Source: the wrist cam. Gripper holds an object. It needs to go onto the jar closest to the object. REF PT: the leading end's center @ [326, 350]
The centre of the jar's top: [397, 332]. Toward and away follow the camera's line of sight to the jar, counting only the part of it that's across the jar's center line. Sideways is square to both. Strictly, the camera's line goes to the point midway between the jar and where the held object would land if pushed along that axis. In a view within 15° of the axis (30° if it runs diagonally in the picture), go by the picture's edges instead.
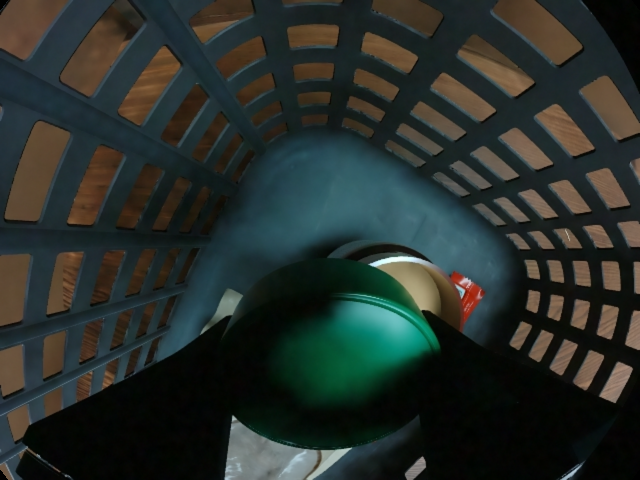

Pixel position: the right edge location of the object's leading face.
[420, 314]
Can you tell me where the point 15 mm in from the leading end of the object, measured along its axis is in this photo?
[328, 381]
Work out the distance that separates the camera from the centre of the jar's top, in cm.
10.8 cm
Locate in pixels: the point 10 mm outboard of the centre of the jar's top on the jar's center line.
[405, 342]
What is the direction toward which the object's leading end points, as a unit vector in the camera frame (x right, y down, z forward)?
[-0.01, -0.27, 0.96]
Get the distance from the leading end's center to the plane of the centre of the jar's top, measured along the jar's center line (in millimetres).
10.4
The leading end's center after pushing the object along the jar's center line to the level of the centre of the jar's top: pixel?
[325, 338]
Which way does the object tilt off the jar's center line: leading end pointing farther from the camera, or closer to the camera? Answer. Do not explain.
closer
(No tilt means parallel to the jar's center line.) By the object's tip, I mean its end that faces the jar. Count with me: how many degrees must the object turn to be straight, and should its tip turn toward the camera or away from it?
12.6 degrees, away from the camera.
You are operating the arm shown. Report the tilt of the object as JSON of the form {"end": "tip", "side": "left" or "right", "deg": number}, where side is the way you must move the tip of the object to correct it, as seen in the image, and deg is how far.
{"end": "tip", "side": "left", "deg": 5.2}
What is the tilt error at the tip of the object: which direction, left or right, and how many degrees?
Right, 5.2°
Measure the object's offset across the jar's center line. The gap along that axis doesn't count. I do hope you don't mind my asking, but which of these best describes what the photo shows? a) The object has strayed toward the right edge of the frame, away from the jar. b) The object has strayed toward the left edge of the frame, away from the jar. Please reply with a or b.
b
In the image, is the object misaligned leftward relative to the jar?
Yes
